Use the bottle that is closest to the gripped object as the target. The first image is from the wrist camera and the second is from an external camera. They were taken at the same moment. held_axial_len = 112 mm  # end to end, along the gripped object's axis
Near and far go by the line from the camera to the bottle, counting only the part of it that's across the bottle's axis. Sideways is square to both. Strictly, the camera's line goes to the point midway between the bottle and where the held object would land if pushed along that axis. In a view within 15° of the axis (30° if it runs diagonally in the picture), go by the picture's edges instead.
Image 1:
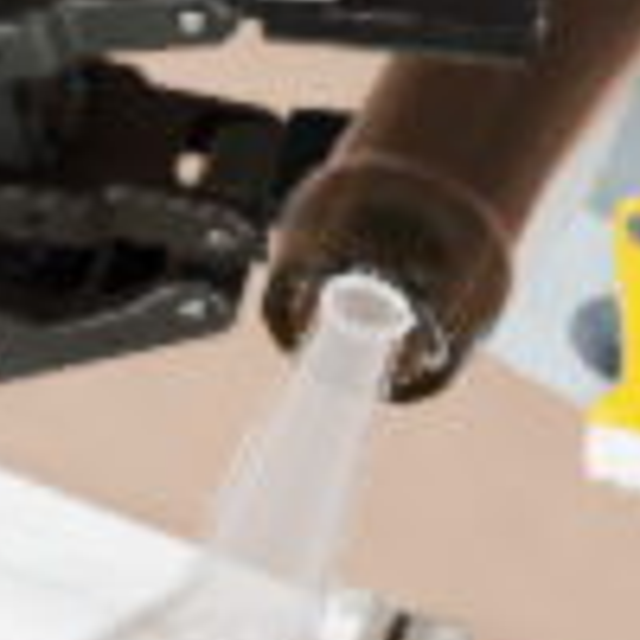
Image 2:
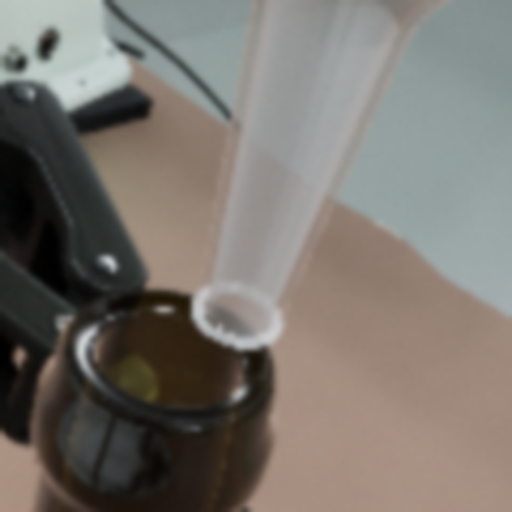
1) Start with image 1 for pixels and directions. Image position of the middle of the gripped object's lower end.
[368, 303]
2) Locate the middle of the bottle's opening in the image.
[357, 335]
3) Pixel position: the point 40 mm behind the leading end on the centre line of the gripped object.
[259, 576]
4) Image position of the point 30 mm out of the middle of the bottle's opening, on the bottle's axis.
[269, 516]
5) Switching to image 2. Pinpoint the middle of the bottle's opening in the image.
[170, 353]
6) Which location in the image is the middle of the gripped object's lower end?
[235, 319]
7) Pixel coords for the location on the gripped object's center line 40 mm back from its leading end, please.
[324, 36]
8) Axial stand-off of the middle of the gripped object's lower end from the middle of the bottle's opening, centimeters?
0.24 cm
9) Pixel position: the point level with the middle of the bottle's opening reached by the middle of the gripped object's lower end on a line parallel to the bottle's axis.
[231, 333]
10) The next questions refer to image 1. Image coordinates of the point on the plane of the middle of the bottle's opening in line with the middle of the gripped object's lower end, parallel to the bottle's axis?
[374, 289]
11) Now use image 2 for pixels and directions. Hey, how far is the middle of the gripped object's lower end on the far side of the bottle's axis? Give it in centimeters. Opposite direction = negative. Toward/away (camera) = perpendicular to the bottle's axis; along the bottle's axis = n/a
+0.76
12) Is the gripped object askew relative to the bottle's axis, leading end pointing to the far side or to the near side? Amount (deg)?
Far side, 4°
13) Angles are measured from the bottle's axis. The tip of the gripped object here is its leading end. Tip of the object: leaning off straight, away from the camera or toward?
Away
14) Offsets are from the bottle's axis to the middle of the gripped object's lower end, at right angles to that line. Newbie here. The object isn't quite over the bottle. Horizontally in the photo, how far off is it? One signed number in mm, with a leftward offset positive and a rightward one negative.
-7.1 mm
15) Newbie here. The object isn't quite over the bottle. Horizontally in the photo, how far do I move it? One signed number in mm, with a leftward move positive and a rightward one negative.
+7.1 mm
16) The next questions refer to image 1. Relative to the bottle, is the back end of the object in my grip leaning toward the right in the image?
Yes
